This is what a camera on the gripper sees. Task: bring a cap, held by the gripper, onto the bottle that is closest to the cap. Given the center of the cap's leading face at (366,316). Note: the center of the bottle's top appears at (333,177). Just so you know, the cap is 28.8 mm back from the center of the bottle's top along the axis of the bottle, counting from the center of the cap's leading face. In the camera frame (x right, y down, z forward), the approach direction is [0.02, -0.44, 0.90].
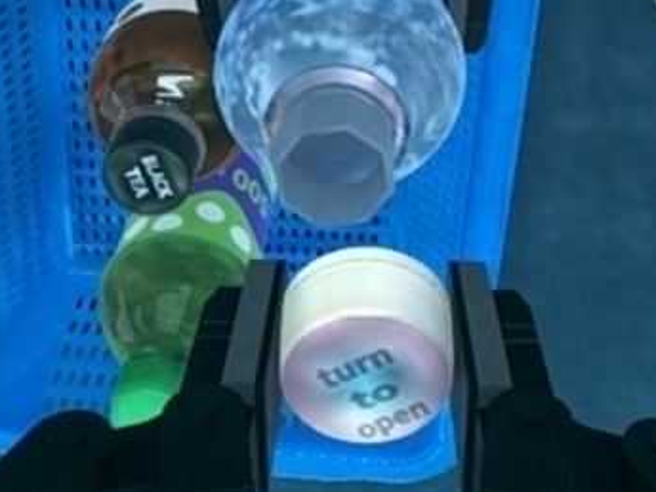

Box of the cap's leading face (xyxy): [281, 246, 451, 380]
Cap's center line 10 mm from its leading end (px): (366,354)
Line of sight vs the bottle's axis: 33 deg
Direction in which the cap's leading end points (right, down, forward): [0.02, -0.44, 0.90]
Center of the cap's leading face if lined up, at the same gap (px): (328,266)

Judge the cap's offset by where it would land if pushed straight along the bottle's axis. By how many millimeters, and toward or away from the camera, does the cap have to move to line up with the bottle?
11.0 mm toward the camera.

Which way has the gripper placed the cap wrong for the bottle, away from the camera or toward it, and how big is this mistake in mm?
Away from the camera, 11.0 mm.

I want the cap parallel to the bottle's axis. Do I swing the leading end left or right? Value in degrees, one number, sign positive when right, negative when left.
0
